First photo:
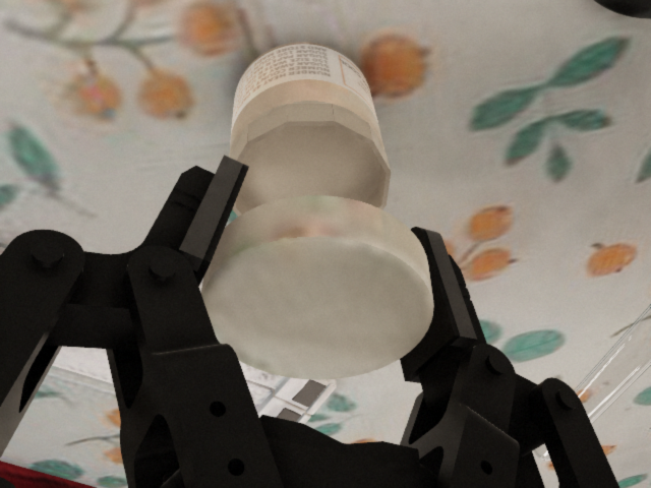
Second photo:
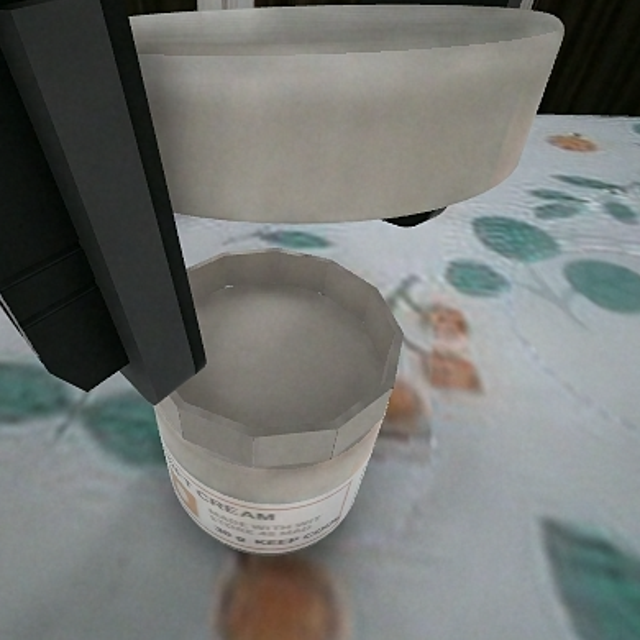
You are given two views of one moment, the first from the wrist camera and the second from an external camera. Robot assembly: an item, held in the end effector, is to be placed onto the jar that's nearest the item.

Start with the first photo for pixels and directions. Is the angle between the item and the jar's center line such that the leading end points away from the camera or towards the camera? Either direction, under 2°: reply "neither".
neither
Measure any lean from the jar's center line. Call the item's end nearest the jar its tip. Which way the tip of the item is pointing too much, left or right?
It points too much to the right.
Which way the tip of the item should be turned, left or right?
It should be turned to the left.
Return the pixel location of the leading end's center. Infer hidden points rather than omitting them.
[317, 278]
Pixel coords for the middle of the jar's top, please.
[309, 190]
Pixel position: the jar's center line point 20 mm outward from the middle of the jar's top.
[313, 236]
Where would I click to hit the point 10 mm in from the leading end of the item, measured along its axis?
[317, 310]
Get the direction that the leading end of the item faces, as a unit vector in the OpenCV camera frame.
[0.00, -0.71, 0.70]
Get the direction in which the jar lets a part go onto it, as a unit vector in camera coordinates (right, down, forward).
[-0.07, -0.69, 0.72]
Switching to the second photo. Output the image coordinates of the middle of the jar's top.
[267, 320]
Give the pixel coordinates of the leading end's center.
[280, 131]
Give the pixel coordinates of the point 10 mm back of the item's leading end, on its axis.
[284, 46]
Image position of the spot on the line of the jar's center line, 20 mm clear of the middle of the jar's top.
[271, 231]
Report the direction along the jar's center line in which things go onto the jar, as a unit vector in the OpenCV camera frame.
[0.04, 0.77, 0.64]
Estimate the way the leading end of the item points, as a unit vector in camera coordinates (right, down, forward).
[0.03, 0.81, 0.58]
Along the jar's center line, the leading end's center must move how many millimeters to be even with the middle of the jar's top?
36.1 mm
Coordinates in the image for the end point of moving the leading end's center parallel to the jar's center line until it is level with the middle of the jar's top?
[271, 322]
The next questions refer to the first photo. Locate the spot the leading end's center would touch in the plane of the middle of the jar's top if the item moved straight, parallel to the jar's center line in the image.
[310, 188]
